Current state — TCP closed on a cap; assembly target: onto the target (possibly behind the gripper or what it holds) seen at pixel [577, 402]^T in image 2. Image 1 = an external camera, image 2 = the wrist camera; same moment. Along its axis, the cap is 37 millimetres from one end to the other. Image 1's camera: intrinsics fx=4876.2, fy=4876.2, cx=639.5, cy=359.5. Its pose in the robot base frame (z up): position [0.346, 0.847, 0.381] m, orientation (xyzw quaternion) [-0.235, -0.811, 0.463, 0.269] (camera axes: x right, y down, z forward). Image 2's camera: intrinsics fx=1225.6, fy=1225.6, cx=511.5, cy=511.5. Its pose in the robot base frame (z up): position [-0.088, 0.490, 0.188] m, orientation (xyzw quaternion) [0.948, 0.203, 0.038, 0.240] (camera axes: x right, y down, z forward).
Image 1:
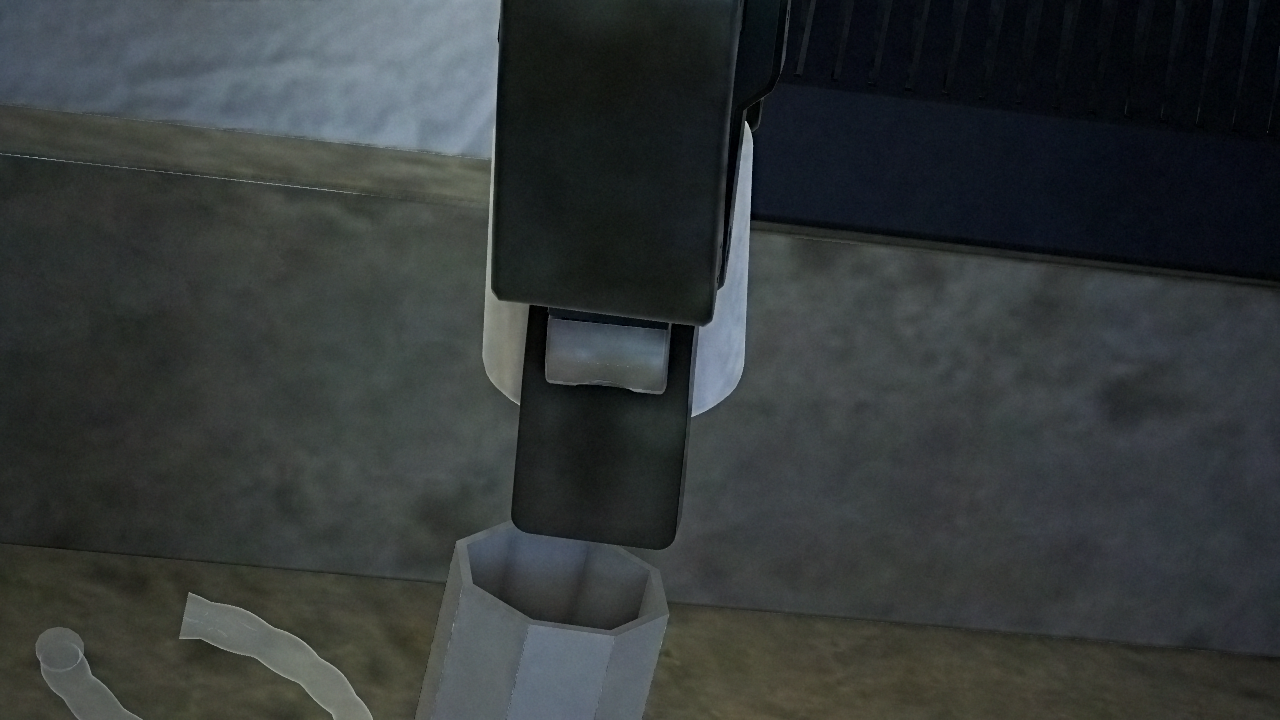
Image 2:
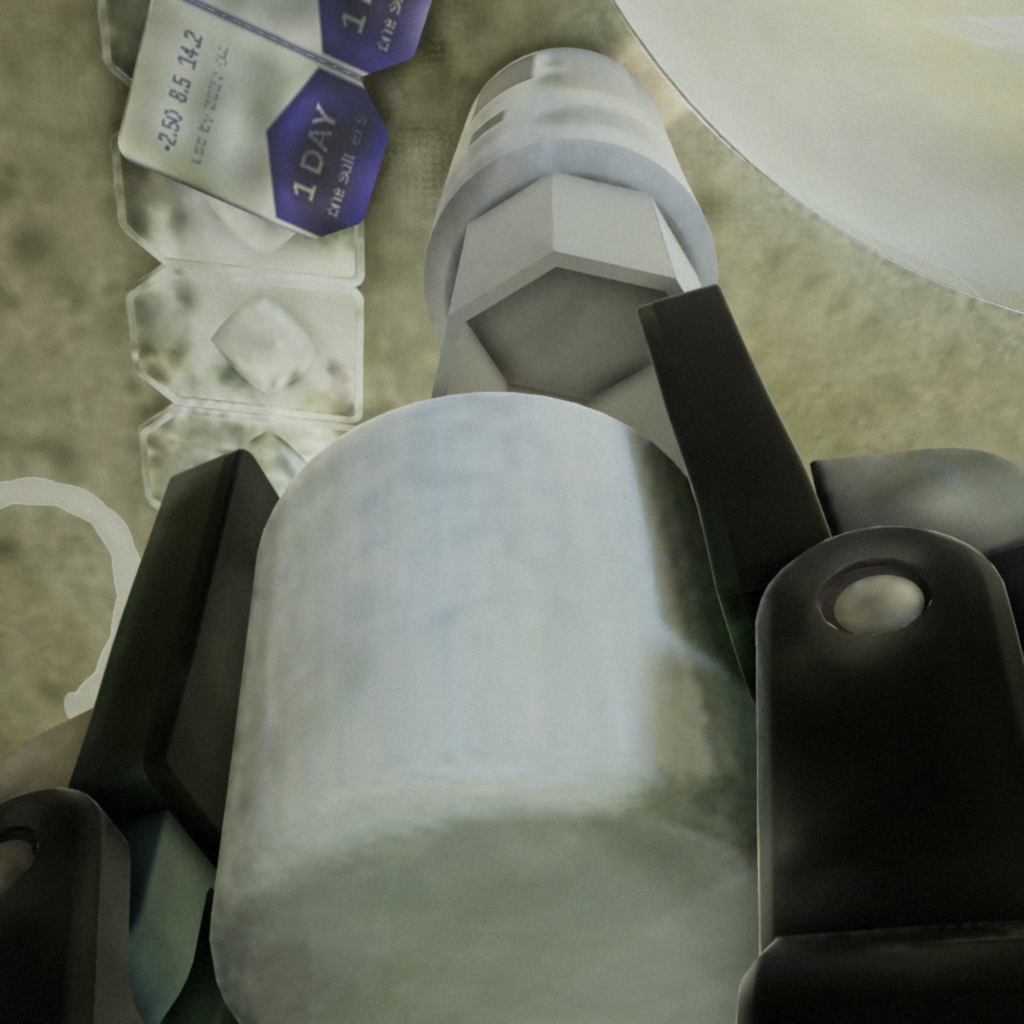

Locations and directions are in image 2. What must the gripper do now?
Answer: Swing the cap's tail end 4° left and 9° to the near side, pivoting on its leading end. Move the cap 8 mm right and 3 mm to the near side. Then push it straight on.
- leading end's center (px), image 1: (612, 373)
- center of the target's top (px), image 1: (562, 576)
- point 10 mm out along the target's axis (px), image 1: (578, 511)
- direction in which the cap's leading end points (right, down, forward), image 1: [-0.05, 0.90, 0.44]
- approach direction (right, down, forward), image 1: [-0.22, 0.88, 0.43]
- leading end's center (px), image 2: (486, 566)
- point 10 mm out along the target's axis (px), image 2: (579, 445)
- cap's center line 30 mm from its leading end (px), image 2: (504, 886)
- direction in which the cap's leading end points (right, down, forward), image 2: [-0.05, -0.60, 0.80]
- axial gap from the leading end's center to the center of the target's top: 27 mm
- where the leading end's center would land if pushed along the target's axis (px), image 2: (498, 427)
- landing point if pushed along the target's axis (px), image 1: (569, 549)
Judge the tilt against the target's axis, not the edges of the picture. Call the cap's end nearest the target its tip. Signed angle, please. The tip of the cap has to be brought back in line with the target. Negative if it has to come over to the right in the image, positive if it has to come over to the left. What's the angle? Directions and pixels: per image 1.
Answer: 10°
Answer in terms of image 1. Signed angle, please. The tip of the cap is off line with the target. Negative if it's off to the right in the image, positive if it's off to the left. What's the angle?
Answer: -10°
